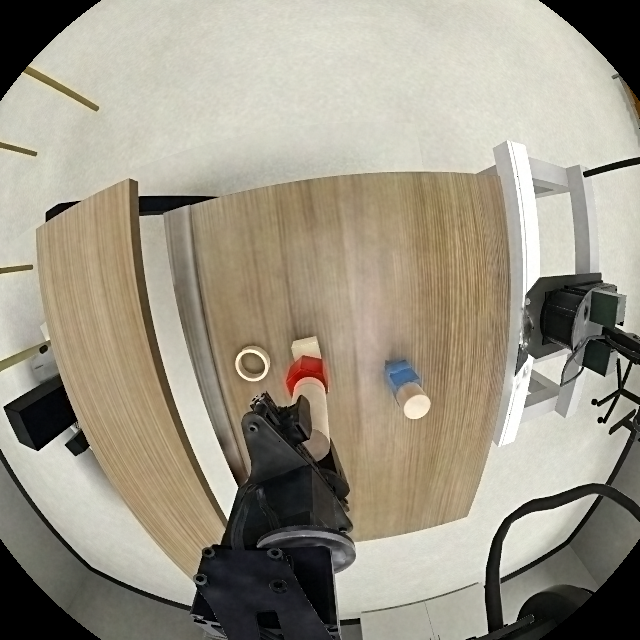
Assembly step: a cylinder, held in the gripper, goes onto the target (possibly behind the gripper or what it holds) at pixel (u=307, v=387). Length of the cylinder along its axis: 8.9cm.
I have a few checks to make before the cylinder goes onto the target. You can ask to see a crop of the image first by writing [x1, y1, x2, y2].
[230, 360, 360, 490]
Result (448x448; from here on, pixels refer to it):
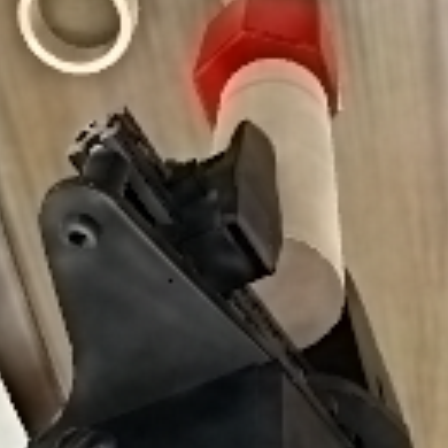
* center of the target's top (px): (265,95)
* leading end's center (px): (274,107)
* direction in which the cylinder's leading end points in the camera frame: [-0.01, -0.15, 0.99]
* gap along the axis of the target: 7.5 mm
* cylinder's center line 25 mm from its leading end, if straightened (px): (271,153)
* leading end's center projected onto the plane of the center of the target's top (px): (275,95)
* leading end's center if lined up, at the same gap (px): (264,108)

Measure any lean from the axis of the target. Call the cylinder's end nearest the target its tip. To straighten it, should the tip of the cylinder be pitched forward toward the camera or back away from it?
The tip should be pitched forward toward the camera.

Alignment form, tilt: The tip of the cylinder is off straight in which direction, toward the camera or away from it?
The tip is off straight by 4° away from the camera.
